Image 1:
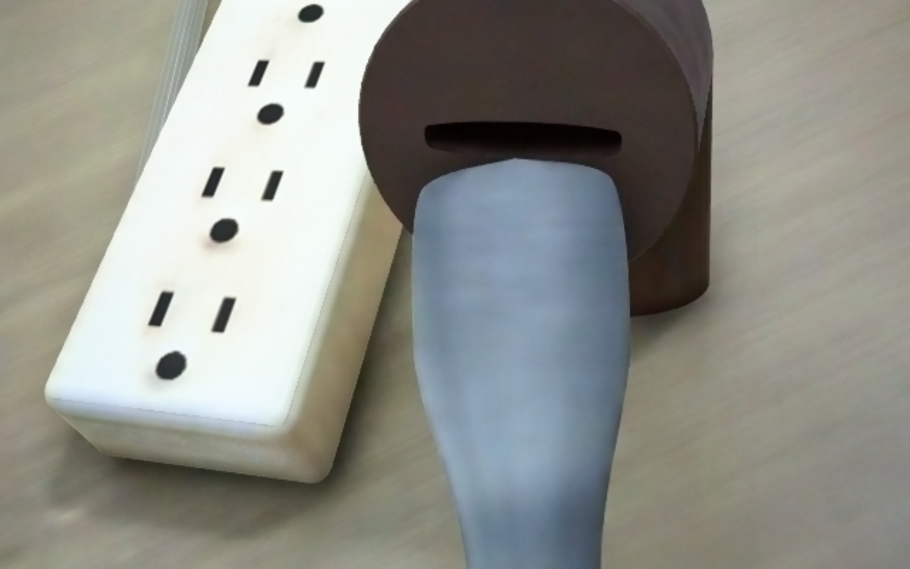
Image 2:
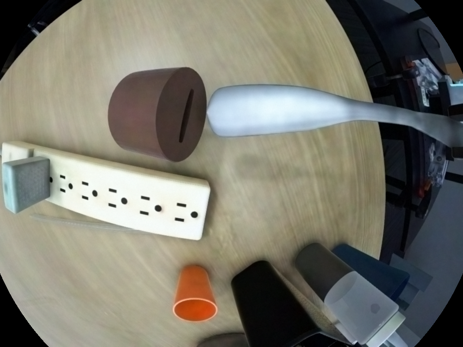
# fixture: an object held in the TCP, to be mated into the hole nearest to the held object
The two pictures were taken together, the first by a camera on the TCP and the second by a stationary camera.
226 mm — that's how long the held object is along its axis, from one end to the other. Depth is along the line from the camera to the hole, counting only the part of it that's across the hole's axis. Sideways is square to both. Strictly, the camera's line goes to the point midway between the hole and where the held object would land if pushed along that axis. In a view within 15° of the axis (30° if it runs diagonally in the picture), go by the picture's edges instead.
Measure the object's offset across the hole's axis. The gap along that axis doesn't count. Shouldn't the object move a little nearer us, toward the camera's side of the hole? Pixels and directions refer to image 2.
No
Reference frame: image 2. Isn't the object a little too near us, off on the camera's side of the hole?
Yes
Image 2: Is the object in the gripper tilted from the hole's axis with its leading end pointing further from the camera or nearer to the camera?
nearer
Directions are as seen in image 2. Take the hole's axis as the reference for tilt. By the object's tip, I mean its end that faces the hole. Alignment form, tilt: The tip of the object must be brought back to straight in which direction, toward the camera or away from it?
The tip must be brought back 4.4° away from the camera.
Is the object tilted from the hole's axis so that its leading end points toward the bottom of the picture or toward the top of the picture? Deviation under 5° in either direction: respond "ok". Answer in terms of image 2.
down
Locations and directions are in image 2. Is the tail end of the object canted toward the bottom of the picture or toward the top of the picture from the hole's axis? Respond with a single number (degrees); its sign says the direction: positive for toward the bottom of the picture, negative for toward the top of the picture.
-11.8
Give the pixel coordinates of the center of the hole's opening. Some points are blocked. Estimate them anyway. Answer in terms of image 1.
(520, 141)
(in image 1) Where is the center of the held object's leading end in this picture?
(516, 164)
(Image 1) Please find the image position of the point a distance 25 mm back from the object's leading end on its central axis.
(518, 279)
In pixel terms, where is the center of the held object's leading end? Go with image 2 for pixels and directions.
(207, 112)
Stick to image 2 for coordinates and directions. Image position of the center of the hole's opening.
(186, 115)
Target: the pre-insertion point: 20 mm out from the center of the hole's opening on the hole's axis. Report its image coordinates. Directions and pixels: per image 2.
(227, 120)
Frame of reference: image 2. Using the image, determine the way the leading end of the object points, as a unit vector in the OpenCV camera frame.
[-0.98, -0.01, 0.20]
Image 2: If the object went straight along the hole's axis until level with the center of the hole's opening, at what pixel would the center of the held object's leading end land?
(185, 110)
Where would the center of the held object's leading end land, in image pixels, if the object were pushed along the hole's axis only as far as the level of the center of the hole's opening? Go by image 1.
(535, 128)
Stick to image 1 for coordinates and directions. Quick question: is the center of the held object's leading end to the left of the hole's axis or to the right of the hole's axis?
right
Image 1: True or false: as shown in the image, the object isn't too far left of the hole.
True
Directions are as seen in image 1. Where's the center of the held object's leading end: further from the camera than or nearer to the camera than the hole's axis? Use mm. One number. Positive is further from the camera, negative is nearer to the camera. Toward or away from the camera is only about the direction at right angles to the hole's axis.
-2.6
